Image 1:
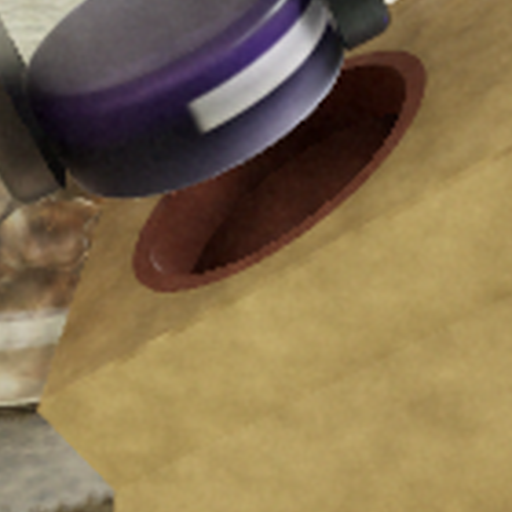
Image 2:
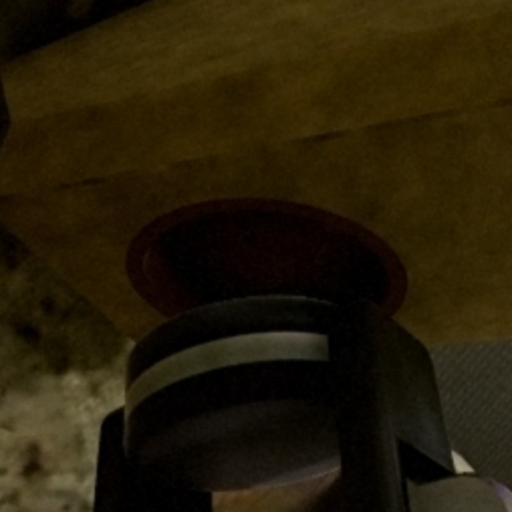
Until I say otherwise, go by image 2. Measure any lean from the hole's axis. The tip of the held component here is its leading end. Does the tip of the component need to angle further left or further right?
Further right
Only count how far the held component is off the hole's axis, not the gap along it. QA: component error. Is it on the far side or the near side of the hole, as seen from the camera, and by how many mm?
Far side, 2.1 mm
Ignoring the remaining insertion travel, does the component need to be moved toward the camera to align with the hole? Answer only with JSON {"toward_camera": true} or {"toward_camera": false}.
{"toward_camera": true}
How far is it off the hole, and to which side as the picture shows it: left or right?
0.9 mm to the left
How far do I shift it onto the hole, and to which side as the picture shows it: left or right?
0.9 mm to the right
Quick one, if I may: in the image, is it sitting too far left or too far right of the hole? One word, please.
left
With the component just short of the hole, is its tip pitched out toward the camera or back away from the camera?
Back away from the camera
